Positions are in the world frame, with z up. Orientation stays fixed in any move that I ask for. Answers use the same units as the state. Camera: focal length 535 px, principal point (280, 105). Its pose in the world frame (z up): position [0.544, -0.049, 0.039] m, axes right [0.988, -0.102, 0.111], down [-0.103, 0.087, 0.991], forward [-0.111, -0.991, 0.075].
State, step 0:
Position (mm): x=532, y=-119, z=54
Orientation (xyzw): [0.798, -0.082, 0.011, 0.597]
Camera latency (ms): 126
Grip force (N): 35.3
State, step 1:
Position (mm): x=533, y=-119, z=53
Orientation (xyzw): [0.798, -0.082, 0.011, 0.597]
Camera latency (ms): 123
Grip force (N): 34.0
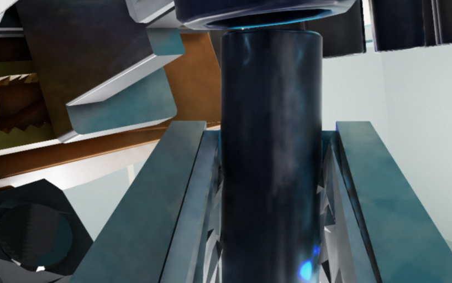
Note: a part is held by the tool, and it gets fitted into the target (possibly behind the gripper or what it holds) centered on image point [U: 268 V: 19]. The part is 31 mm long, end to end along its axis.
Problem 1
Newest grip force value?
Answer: 34.0 N
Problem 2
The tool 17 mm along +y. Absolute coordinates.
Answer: x=533, y=-102, z=53
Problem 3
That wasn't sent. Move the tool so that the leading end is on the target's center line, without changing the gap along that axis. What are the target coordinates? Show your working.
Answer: Now at x=533, y=-119, z=53
Move by x=1, y=9, z=0
x: 533 + 1 = 534
y: -119 + 9 = -110
z: 53 + 0 = 53
So: x=534, y=-110, z=53
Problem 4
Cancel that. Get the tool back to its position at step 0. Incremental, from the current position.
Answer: x=-1, y=0, z=1
